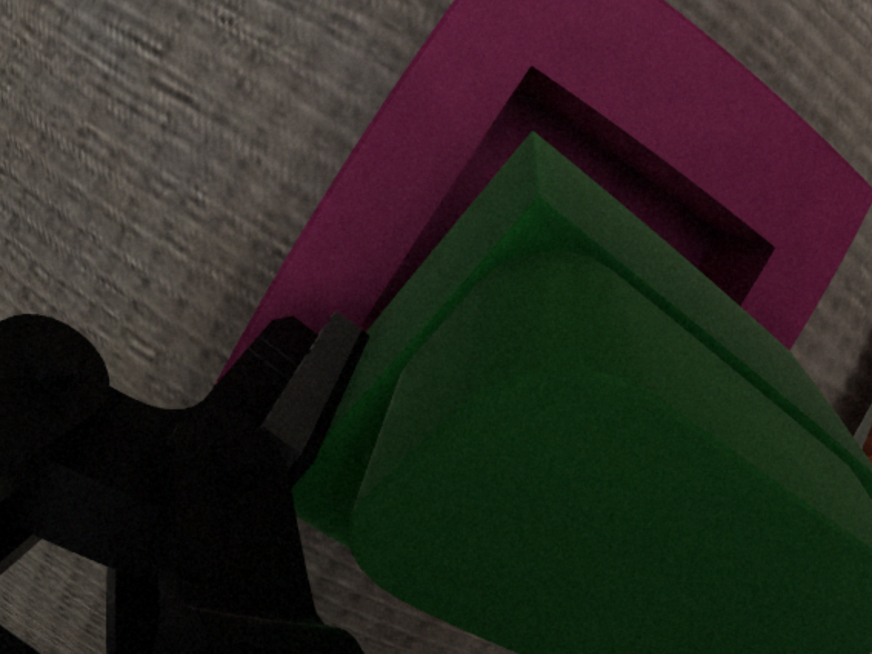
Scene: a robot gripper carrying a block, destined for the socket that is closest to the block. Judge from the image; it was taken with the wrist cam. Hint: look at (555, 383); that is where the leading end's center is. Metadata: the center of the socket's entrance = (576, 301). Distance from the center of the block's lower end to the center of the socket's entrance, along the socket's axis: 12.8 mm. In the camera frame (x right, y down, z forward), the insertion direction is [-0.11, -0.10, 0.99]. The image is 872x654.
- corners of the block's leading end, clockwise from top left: (533, 128), (792, 354), (565, 547), (315, 392)
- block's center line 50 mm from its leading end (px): (569, 627)
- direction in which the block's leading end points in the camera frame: [0.06, -0.29, 0.96]
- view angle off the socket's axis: 21°
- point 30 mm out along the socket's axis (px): (629, 351)
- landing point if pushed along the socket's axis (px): (540, 358)

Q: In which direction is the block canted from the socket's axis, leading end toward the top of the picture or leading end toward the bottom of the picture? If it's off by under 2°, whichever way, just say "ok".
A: up

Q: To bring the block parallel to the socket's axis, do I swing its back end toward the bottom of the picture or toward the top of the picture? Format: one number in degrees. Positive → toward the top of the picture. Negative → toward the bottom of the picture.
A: 11

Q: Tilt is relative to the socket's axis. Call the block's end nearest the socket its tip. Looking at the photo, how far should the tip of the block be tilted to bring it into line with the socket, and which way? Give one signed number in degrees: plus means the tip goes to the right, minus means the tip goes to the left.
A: -10°

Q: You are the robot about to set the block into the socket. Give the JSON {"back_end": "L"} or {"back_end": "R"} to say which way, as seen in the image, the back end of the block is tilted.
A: {"back_end": "L"}

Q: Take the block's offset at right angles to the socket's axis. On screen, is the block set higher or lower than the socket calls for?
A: lower

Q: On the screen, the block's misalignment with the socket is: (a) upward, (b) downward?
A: (b) downward

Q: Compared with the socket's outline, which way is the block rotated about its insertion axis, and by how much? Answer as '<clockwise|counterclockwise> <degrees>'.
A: clockwise 5

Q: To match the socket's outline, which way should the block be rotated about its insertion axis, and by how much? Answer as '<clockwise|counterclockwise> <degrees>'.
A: counterclockwise 5

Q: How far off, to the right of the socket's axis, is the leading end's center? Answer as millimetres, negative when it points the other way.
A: -7

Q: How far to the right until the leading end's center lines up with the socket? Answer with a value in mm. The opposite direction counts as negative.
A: 7
